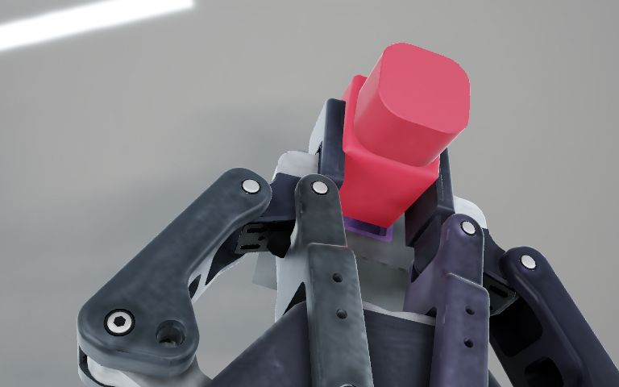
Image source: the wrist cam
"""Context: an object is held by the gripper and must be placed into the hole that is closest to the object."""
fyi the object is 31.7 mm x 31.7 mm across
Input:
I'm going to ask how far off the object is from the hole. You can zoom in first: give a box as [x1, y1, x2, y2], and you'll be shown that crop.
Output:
[140, 0, 480, 340]
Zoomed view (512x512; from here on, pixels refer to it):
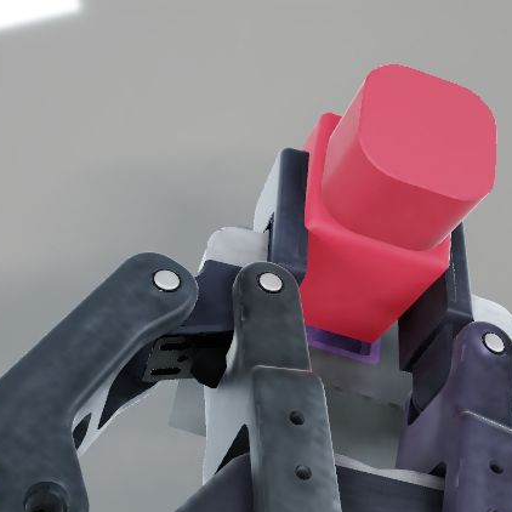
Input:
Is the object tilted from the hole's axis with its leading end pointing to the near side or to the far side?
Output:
far side
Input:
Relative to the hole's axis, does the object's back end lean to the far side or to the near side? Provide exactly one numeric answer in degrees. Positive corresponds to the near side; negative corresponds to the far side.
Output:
24
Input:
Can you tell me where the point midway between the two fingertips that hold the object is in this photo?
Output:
[355, 200]
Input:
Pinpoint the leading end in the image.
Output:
[321, 271]
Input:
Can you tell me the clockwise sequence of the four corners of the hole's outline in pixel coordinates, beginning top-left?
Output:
[259, 246], [377, 282], [369, 357], [234, 317]
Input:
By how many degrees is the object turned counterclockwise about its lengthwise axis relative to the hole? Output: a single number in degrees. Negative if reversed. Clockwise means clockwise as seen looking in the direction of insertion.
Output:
8
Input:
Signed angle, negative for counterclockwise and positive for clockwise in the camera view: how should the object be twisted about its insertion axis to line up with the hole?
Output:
8°
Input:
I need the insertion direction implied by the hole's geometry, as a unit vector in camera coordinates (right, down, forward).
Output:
[-0.22, 0.79, 0.57]
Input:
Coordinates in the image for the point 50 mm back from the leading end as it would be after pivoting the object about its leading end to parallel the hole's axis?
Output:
[385, 81]
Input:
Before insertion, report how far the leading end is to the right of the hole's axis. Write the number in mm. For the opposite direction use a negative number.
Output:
0.4
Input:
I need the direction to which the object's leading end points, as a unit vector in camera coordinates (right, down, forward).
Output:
[-0.29, 0.44, 0.85]
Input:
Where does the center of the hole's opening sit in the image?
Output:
[310, 298]
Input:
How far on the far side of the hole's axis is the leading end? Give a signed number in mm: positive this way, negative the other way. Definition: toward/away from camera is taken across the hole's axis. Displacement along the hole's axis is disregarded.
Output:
0.6
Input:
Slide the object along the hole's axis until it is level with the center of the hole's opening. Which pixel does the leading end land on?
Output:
[312, 297]
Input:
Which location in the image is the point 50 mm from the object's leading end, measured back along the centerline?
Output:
[412, 152]
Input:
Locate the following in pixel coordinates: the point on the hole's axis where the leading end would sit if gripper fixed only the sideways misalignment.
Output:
[319, 271]
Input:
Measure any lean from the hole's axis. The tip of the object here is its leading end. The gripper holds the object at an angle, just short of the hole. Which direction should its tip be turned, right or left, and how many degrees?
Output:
Right, 11 degrees
